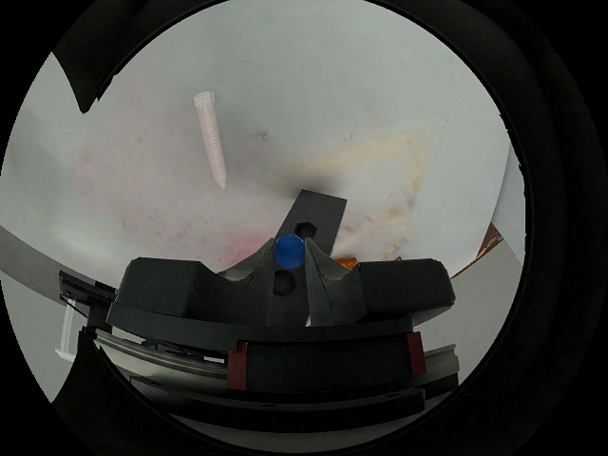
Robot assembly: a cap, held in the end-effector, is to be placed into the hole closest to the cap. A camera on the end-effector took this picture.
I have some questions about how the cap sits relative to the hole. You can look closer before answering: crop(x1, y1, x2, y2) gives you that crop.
crop(230, 210, 330, 310)
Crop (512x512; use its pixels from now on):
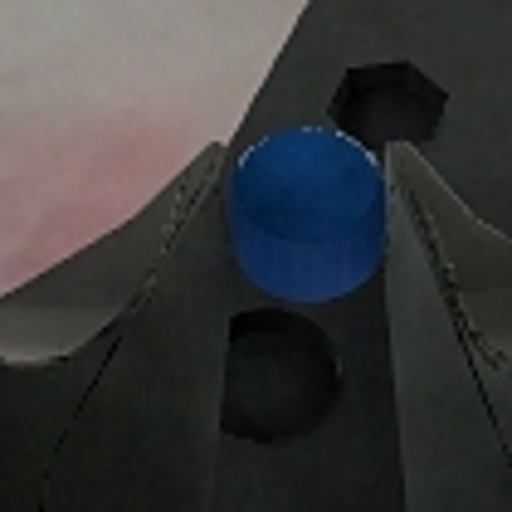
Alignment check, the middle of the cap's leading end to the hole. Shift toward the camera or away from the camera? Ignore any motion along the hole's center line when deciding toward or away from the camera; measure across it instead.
Toward
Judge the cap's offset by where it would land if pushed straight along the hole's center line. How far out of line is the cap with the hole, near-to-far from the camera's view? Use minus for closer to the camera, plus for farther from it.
+6.8 mm
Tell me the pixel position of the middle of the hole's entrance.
(265, 373)
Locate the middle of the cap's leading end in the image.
(309, 236)
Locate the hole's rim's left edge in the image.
(191, 381)
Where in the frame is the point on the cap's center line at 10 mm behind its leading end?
(306, 194)
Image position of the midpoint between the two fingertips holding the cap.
(305, 132)
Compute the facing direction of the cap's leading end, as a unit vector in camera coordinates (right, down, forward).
[-0.01, 0.66, 0.75]
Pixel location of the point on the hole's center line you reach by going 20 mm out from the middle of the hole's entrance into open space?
(254, 310)
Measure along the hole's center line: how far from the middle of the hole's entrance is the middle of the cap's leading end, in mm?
27.2 mm
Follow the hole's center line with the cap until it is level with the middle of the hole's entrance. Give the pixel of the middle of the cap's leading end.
(318, 328)
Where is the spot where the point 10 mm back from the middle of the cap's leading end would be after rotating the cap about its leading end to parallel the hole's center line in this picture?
(306, 194)
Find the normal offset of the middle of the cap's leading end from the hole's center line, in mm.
11.4 mm
